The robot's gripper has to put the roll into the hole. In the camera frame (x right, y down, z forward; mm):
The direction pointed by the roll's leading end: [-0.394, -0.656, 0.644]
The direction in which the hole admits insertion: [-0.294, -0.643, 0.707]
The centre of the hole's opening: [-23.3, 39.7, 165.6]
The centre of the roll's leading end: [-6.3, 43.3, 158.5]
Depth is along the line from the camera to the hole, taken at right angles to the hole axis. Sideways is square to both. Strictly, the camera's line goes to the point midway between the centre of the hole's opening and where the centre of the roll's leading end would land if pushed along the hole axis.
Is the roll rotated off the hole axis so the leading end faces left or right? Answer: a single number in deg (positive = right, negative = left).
-6

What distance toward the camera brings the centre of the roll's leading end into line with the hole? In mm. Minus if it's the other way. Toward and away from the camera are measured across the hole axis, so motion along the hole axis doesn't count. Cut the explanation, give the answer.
-1

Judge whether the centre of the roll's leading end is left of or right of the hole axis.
Right

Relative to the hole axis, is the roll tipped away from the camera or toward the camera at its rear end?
Away
